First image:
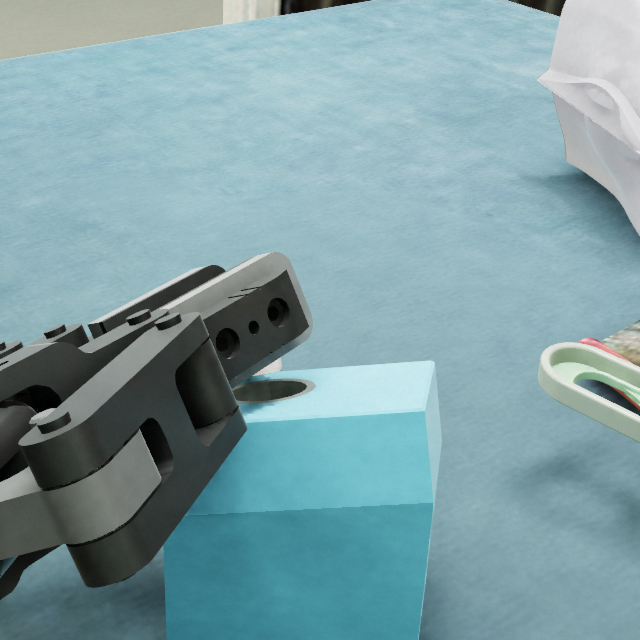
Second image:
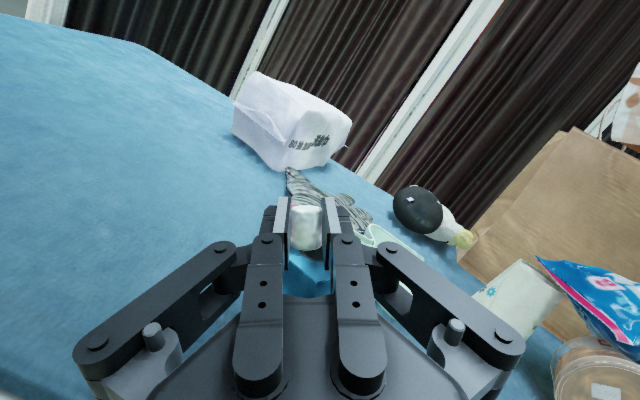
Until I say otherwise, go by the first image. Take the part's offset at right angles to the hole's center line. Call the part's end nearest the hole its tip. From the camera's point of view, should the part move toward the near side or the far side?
Toward the near side.
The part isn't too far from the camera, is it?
Yes, it is.
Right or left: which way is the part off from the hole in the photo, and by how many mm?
Left, 4.7 mm
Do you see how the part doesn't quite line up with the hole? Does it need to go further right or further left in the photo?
It needs to go further right.
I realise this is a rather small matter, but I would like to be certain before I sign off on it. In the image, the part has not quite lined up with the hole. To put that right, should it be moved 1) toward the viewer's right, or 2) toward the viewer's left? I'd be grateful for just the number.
1
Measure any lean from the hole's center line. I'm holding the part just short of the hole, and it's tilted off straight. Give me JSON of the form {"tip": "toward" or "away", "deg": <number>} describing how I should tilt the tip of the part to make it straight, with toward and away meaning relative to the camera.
{"tip": "away", "deg": 10}
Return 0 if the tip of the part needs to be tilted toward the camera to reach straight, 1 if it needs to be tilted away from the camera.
1
